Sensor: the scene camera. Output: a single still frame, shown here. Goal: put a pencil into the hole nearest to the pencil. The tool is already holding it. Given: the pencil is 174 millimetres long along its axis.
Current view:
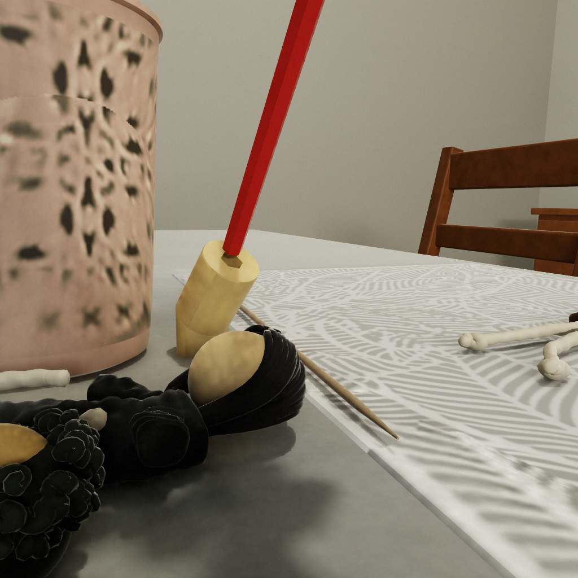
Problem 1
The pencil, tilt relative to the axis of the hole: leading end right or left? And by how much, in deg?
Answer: Right, 7.8°

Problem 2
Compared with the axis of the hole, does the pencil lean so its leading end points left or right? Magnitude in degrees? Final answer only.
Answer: Right, 7.8°

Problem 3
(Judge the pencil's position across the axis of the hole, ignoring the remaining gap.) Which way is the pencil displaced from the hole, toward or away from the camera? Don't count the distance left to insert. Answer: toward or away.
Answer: away

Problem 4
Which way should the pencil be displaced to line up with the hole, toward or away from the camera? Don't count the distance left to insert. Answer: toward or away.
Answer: toward

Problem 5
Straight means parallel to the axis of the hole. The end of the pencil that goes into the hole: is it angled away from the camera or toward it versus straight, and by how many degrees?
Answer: Away from the camera, 6.9°

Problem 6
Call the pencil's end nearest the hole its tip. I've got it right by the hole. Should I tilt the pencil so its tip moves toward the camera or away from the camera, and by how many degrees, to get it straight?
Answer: Tip toward the camera, 6.9°
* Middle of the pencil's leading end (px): [231, 250]
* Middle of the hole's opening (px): [231, 260]
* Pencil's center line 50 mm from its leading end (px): [270, 127]
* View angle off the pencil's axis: 50.3°
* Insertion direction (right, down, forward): [-0.45, 0.70, 0.56]
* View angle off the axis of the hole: 55.7°
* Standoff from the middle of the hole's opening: 3 mm
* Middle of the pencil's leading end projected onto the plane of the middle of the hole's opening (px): [228, 255]
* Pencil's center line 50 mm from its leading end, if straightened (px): [294, 131]
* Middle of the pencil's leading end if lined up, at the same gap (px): [234, 254]
